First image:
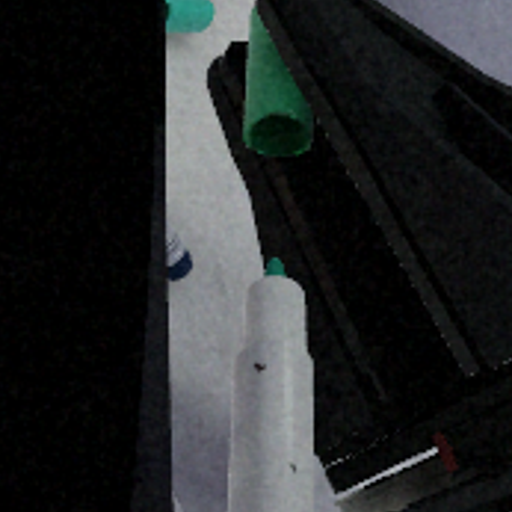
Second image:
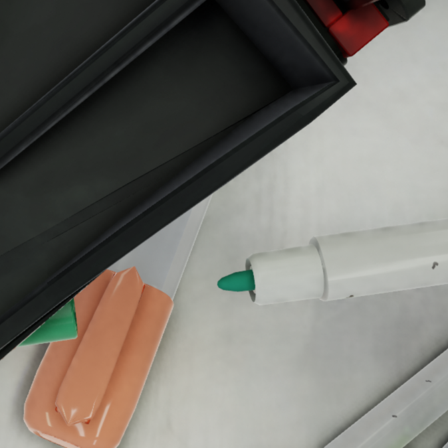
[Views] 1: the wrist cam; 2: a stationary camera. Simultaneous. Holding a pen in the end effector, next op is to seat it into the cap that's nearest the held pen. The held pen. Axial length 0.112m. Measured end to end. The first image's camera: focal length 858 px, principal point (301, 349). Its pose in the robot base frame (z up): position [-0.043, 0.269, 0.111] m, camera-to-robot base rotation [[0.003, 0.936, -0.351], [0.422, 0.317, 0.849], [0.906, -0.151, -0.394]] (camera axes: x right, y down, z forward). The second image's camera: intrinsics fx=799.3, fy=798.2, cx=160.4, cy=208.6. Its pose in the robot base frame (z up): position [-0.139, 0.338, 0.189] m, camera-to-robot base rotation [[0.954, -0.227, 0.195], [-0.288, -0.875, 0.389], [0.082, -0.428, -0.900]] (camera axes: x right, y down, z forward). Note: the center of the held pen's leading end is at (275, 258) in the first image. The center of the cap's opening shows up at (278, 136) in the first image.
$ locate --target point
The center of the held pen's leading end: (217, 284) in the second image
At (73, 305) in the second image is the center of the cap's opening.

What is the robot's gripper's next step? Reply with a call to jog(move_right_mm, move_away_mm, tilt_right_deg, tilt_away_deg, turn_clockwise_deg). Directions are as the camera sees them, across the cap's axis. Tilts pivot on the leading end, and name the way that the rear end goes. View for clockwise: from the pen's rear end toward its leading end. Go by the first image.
jog(0.0, -0.2, -1, 1, 0)
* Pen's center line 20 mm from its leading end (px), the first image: (273, 369)
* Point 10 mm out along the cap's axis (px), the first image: (277, 181)
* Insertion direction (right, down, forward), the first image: [0.01, -0.88, 0.48]
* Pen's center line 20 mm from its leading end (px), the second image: (326, 269)
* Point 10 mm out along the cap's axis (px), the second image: (130, 297)
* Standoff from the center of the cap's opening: 25.7 mm
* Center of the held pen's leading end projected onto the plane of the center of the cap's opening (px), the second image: (73, 305)
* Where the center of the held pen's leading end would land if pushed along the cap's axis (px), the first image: (278, 136)
